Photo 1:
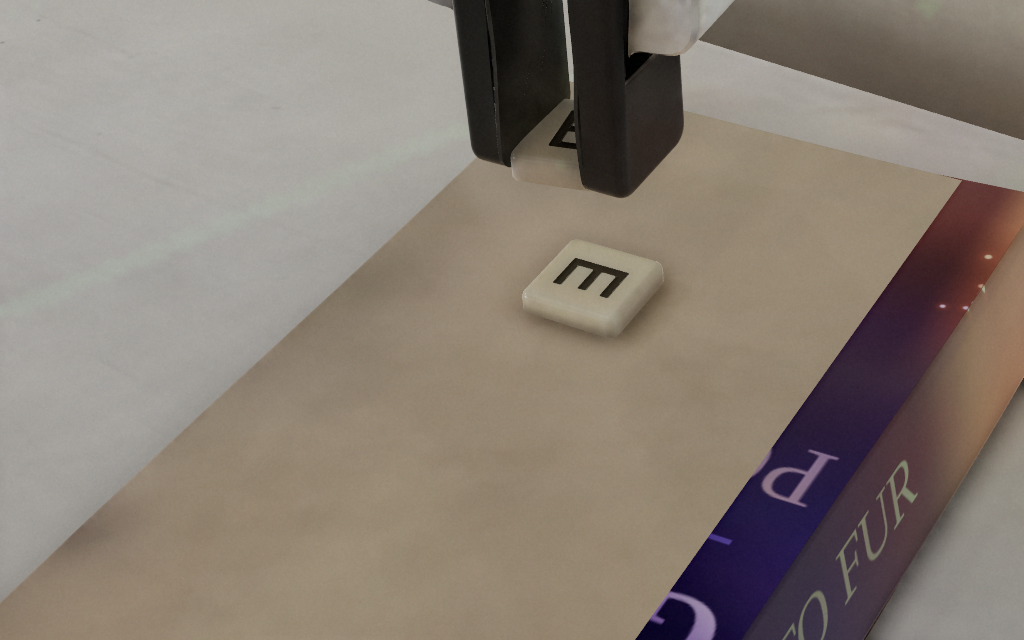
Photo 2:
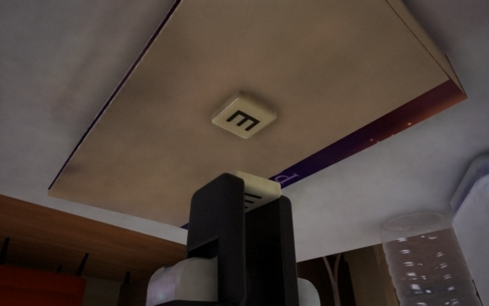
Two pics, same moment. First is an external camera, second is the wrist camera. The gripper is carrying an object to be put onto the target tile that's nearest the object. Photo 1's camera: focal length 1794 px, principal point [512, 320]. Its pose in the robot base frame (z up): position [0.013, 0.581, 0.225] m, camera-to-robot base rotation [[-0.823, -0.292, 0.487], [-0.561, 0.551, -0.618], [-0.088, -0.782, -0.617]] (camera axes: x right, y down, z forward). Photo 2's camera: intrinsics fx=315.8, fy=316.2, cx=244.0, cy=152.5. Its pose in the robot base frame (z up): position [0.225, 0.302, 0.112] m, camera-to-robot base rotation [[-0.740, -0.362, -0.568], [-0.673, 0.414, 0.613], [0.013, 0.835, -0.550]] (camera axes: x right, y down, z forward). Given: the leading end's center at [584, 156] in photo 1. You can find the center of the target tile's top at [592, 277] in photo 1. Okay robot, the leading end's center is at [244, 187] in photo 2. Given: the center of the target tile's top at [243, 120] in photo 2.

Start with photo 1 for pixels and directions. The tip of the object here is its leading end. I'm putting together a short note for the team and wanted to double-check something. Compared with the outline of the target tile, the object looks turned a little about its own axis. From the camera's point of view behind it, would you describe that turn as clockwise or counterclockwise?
Counterclockwise

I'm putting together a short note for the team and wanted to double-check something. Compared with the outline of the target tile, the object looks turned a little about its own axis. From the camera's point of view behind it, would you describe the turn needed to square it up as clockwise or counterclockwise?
Clockwise

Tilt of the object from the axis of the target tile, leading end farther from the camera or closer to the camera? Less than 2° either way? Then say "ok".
ok

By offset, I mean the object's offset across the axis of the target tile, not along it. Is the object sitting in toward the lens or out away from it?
in

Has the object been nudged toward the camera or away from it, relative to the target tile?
Toward it
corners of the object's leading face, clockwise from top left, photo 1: [551, 119], [658, 133], [620, 196], [509, 180]
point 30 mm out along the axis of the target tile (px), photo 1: [581, 134]
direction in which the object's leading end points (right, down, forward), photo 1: [0.10, 0.78, 0.62]
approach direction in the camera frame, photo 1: [0.09, 0.78, 0.62]
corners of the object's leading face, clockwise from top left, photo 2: [208, 192], [233, 168], [282, 183], [253, 203]
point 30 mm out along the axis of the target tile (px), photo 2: [245, 189]
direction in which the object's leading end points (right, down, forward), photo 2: [0.00, -0.84, 0.55]
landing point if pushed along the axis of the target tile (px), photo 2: [243, 126]
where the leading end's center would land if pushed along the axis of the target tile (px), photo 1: [594, 288]
